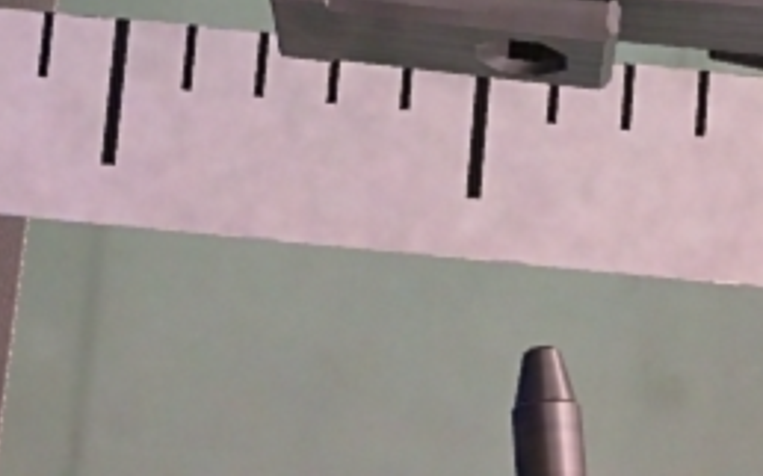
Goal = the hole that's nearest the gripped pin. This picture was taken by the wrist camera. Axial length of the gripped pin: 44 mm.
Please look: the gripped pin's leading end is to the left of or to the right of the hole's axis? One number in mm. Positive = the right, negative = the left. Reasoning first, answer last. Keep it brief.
Leading end at (541, 349), hole at (521, 56)
Gap along the axis ≈ 22.3 mm
Pushed straight in, it lands at (570, 60)
Its miss has a component of 49.2 px to the right
Scale that way ≈ 13.25 px/mm
Offset = 49.2 / 13.25 = 3.7 mm
Answer: 3.7
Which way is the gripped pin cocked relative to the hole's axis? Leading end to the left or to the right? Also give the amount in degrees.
Left, 10 degrees
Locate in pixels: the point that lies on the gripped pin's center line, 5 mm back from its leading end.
(546, 419)
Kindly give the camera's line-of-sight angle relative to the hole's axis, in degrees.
69 degrees
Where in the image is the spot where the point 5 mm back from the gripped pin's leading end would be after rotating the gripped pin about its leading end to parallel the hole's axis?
(534, 418)
